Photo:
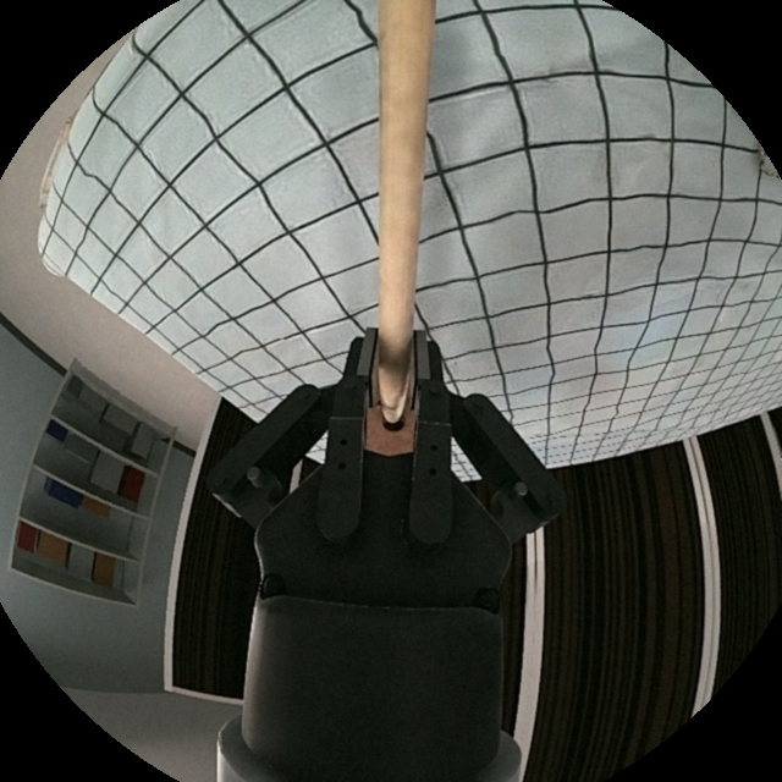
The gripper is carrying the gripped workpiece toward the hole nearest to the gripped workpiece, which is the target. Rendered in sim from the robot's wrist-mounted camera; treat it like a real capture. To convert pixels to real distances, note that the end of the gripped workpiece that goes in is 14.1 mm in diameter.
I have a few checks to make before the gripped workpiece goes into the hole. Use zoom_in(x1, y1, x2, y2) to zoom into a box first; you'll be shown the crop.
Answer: zoom_in(330, 330, 460, 460)
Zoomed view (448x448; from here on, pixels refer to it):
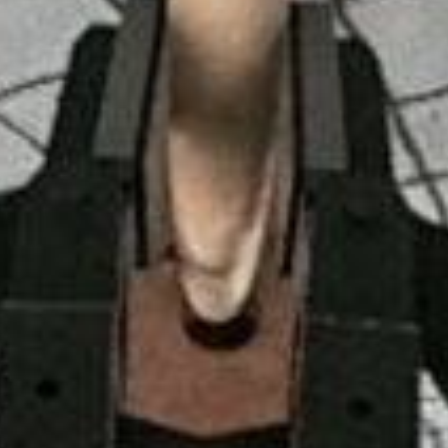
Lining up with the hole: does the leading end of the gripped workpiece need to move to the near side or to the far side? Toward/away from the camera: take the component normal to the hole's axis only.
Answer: near side
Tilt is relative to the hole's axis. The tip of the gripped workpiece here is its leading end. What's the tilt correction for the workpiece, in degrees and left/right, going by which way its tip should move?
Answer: 2° right
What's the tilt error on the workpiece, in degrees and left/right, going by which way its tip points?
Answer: 2° left
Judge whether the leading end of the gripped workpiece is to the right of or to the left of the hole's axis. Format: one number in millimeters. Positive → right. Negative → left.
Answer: -0.7
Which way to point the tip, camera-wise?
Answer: Away from the camera.
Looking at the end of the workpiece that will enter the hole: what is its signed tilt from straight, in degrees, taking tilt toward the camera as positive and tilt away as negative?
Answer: 4°
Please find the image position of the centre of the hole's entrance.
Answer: [220, 314]
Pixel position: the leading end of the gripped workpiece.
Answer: [216, 299]
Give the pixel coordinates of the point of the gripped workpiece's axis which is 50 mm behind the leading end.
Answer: [223, 139]
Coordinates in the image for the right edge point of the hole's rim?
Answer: [262, 313]
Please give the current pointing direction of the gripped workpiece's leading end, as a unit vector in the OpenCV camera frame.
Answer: [-0.02, 0.59, 0.80]
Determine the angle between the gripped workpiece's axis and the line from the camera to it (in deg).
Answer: 32°
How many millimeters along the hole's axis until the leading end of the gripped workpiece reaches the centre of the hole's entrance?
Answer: 2.4 mm
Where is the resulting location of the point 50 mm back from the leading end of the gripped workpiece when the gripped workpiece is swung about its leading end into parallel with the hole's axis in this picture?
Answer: [214, 156]
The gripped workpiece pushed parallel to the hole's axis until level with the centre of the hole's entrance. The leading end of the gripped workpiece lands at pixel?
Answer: [217, 304]
